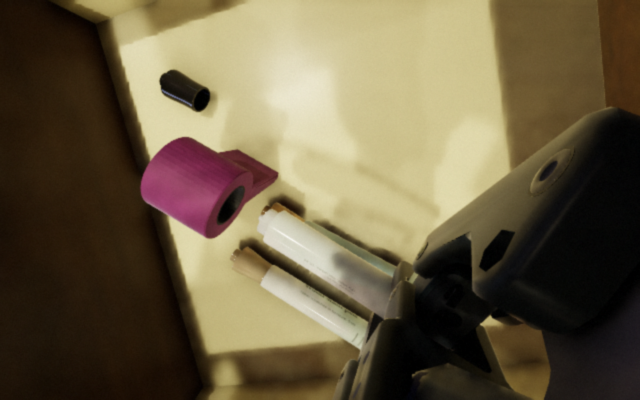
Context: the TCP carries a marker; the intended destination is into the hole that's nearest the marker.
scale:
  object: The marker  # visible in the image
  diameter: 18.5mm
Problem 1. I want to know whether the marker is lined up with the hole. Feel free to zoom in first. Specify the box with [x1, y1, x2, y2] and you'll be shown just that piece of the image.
[180, 120, 390, 330]
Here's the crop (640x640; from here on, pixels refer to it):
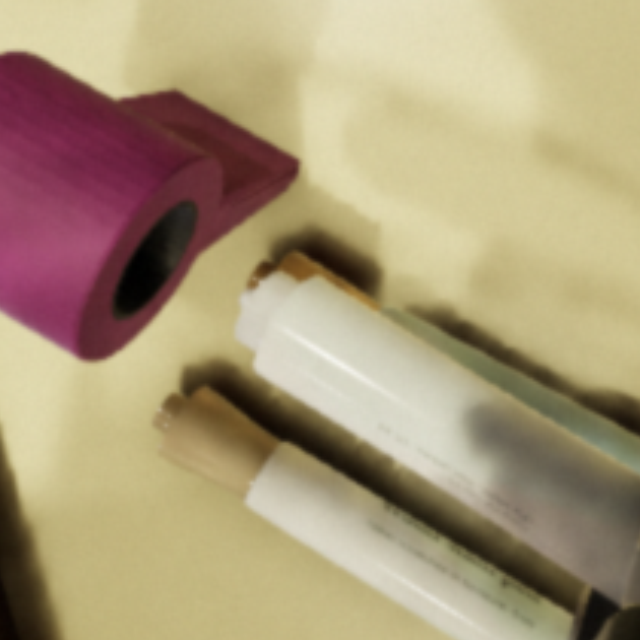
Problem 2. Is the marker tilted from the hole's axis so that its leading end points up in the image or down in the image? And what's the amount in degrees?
Up, 1.8°
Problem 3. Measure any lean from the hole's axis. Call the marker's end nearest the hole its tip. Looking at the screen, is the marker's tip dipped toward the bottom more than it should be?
No
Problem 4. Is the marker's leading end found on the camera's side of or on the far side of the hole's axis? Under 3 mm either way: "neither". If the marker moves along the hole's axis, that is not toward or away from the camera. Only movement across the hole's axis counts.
Far side
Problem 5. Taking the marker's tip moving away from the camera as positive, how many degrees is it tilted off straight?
9.2°
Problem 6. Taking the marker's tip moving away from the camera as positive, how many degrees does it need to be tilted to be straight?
-9.2°
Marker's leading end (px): (241, 294)
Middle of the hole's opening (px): (156, 260)
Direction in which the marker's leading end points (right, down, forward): [-0.85, -0.49, 0.22]
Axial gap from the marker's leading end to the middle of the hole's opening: 13 mm
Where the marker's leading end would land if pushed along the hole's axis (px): (175, 255)
